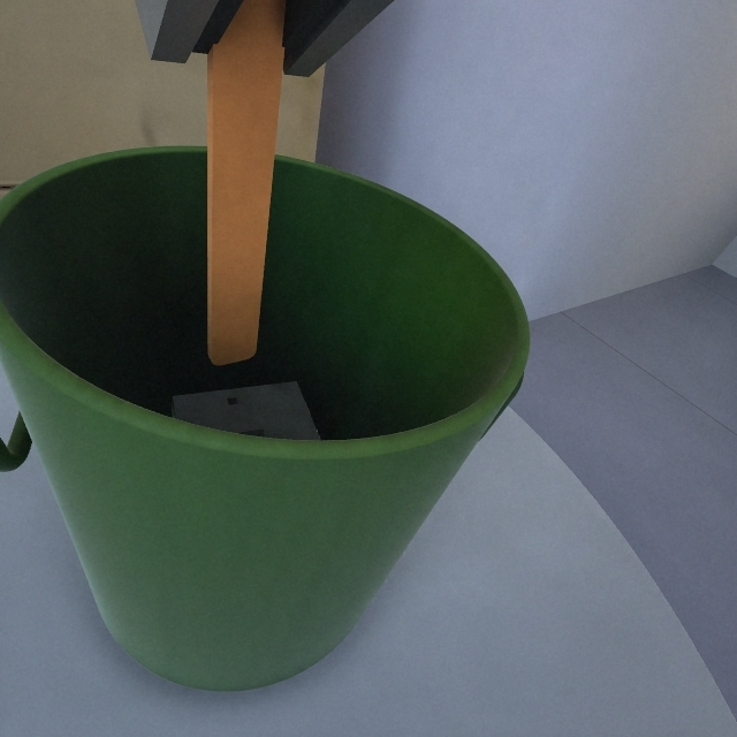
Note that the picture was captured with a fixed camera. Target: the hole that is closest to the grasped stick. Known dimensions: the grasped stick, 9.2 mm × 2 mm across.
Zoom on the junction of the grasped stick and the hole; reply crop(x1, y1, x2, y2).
crop(110, 210, 380, 480)
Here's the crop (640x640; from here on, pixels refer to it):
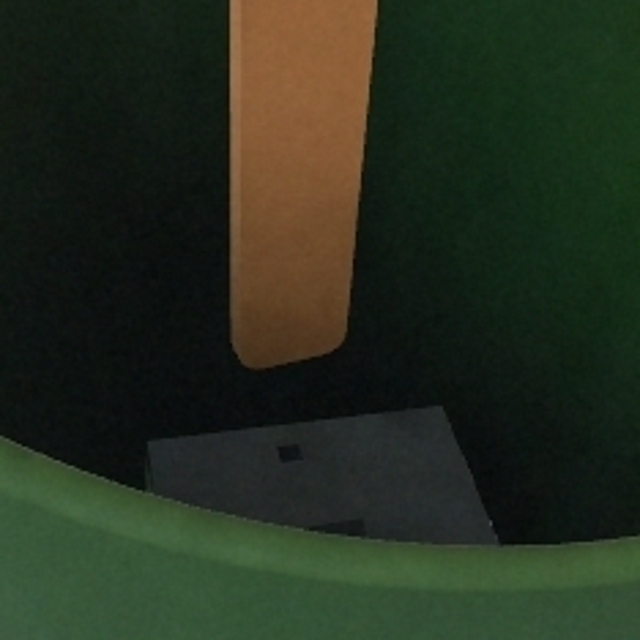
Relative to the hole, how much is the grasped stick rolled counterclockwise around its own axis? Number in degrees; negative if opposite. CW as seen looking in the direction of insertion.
9.8
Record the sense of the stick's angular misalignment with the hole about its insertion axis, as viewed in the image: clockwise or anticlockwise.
anticlockwise
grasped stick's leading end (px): (289, 353)
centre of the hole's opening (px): (314, 539)
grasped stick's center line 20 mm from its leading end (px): (298, 156)
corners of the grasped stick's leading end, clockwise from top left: (232, 357), (334, 335), (343, 349), (240, 373)
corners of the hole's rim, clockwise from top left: (257, 535), (361, 518), (369, 543), (264, 561)
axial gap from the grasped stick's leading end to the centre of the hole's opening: 25.1 mm
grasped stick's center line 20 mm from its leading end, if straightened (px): (302, 155)
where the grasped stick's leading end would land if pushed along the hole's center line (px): (276, 534)
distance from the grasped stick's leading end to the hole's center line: 3.7 mm
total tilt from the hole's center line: 1.0 degrees
